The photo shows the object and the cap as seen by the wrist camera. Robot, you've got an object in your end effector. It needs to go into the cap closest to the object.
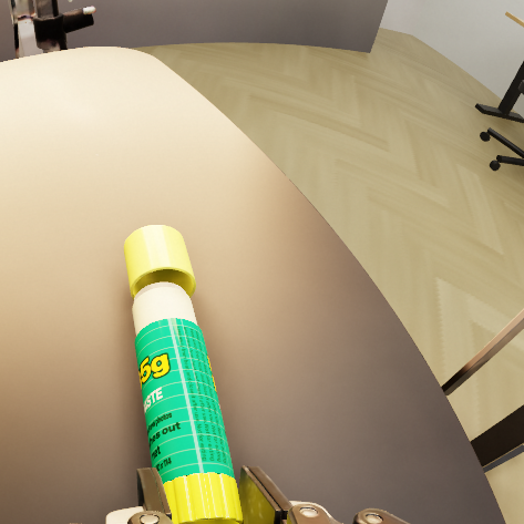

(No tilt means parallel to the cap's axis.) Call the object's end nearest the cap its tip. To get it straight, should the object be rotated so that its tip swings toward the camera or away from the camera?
Toward the camera

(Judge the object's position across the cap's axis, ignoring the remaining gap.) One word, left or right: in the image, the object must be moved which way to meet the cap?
right

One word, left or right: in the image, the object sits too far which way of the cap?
left

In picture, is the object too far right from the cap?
No

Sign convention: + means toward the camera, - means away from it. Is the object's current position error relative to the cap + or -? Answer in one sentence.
The error is -.

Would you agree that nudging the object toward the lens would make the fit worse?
No
